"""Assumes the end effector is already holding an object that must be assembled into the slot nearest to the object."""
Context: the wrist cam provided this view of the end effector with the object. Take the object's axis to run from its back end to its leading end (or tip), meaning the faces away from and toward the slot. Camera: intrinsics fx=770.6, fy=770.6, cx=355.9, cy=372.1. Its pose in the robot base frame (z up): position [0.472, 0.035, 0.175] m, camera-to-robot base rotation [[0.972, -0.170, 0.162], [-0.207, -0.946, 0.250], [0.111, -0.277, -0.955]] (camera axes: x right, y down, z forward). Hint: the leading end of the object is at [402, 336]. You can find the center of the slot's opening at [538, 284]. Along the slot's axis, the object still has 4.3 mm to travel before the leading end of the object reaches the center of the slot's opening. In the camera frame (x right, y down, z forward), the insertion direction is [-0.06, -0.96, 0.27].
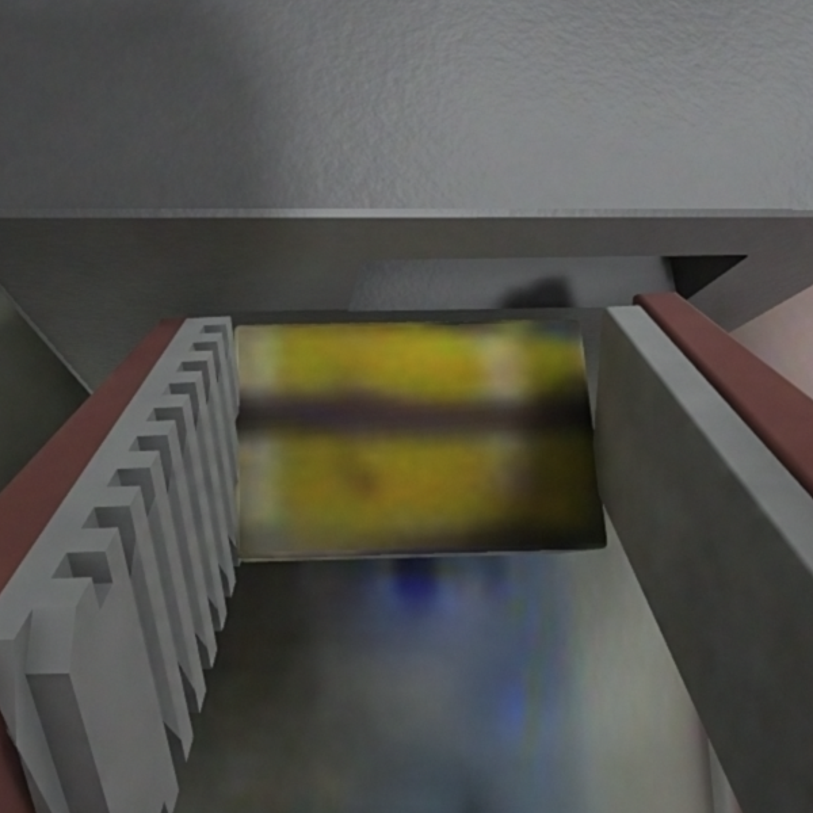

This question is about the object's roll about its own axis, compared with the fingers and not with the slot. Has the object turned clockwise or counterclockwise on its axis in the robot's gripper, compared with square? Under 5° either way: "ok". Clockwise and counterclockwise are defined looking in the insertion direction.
Clockwise
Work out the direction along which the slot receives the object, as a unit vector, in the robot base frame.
[0.15, 0.99, 0.00]
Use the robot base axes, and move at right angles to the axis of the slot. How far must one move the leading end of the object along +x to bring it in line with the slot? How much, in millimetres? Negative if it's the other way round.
13.9
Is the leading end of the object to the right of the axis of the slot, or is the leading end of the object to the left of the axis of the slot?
Left
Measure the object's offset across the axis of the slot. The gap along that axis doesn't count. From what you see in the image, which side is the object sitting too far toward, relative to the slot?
The left
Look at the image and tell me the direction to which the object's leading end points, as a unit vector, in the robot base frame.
[0.15, 0.99, 0.01]
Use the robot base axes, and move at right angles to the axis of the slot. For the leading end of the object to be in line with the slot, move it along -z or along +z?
+z
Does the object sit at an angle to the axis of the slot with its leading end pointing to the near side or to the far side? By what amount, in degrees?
Near side, 1°
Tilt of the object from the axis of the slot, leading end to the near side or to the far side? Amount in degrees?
Near side, 1°
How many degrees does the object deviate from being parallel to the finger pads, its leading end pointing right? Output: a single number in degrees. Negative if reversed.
-2
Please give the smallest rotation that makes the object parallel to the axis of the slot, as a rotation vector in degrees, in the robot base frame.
[-1, 0, 0]
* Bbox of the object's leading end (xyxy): [233, 317, 581, 353]
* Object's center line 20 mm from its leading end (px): [417, 531]
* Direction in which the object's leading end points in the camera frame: [-0.06, -0.96, 0.26]
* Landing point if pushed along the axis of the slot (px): [399, 297]
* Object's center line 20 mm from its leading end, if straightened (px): [418, 531]
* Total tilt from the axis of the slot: 1°
